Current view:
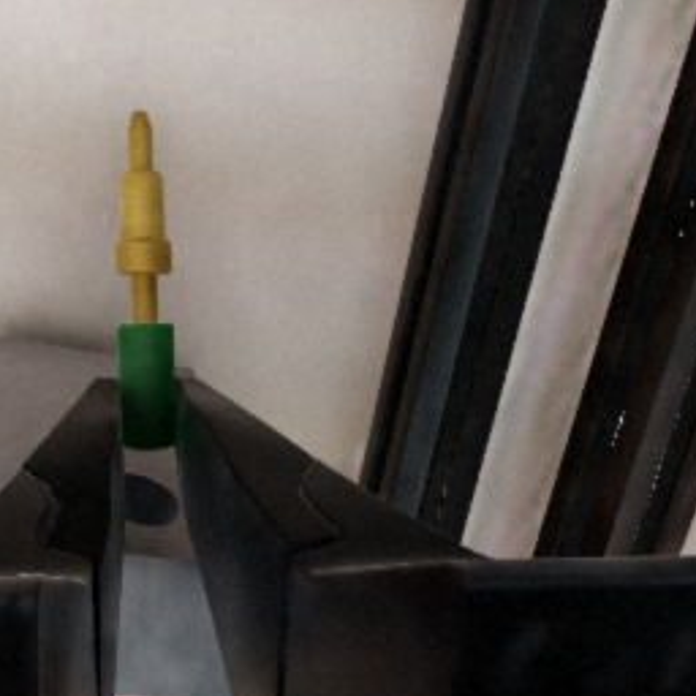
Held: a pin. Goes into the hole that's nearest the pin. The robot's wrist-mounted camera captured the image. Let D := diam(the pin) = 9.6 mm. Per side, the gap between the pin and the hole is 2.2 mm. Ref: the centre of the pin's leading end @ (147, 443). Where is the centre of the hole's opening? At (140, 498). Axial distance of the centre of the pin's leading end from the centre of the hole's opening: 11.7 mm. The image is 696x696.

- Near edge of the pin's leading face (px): (143, 451)
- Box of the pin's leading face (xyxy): [119, 436, 176, 451]
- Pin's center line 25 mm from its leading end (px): (144, 292)
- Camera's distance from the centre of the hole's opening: 12.0 cm
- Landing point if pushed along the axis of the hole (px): (131, 504)
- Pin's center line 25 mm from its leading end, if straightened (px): (186, 304)

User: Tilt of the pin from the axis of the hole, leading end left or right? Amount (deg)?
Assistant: 17° right

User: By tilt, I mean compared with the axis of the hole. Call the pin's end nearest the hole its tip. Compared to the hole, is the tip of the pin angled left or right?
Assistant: Right.

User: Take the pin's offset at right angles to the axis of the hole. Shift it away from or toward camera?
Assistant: Away

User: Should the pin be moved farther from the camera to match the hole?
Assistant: Yes

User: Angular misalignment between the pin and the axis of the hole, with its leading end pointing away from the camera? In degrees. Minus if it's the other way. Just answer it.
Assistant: -14

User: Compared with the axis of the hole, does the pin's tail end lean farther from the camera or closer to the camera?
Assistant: Farther
